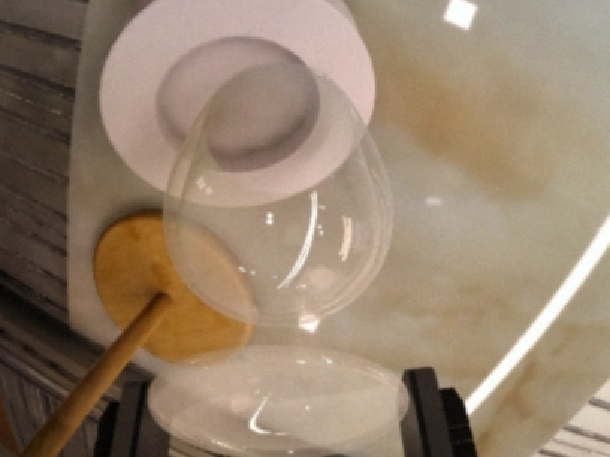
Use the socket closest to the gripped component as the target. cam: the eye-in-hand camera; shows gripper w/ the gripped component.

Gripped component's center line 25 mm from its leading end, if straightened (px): (285, 168)
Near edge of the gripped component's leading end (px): (274, 60)
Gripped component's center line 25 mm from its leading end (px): (279, 162)
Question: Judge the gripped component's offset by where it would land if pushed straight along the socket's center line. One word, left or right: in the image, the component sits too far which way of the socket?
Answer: right
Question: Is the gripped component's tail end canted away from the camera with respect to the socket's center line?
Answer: No
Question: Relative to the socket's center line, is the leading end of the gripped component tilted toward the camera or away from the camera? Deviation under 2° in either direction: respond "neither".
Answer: Away
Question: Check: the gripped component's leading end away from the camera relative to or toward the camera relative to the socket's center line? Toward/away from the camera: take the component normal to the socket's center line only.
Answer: Away
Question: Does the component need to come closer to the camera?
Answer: Yes.
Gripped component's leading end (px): (279, 133)
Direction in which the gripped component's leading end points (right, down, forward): [-0.04, -0.69, 0.73]
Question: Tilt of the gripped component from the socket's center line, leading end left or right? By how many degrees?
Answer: Right, 6°
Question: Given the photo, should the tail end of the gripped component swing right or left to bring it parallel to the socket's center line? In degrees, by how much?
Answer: Right, 6°
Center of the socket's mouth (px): (237, 111)
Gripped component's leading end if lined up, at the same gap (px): (238, 130)
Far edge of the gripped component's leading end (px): (283, 194)
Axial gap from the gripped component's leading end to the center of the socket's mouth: 16 mm
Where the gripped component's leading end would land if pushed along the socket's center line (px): (276, 114)
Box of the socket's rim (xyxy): [155, 36, 319, 172]
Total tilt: 10°
